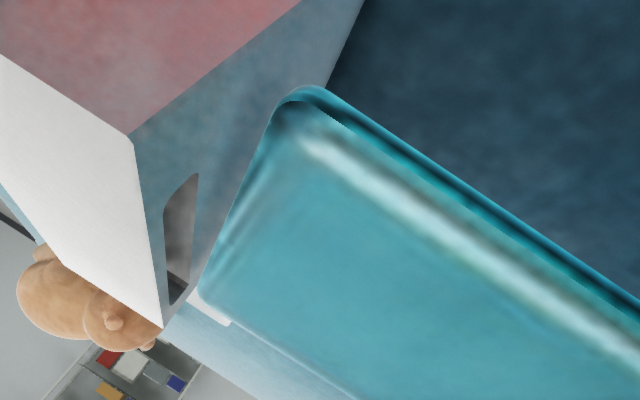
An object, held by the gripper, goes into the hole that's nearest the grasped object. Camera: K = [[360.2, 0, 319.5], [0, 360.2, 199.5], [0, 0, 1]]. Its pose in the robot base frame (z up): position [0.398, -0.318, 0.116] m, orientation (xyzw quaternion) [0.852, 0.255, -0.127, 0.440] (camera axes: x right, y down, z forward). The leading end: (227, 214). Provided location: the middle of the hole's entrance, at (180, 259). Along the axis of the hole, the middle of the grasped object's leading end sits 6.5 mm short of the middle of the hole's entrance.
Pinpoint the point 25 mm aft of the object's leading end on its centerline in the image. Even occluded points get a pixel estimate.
(321, 273)

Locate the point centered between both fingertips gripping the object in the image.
(527, 393)

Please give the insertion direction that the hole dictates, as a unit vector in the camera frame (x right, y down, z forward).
[-0.84, -0.55, -0.01]

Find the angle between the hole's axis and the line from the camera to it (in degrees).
78

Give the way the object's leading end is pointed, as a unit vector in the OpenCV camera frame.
[-0.84, -0.54, -0.02]

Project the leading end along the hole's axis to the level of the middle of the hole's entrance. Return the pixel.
(203, 198)

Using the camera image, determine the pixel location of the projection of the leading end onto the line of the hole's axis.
(200, 272)

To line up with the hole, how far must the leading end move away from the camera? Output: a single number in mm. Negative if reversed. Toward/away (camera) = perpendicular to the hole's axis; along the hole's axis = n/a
18.5

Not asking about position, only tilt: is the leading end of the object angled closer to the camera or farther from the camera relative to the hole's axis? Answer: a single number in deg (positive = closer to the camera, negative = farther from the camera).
1

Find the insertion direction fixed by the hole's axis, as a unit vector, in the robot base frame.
[-1.00, 0.00, 0.00]

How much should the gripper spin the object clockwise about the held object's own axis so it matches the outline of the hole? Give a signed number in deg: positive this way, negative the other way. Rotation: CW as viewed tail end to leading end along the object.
-13

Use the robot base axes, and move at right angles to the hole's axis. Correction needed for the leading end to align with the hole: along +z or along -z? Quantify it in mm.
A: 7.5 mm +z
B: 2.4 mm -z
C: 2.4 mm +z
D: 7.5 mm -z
A

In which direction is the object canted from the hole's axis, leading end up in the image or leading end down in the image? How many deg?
1° down

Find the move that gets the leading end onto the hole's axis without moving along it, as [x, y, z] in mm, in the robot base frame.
[0.0, -22.6, 7.5]

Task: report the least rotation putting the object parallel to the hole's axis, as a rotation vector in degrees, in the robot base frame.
[0, -1, 0]
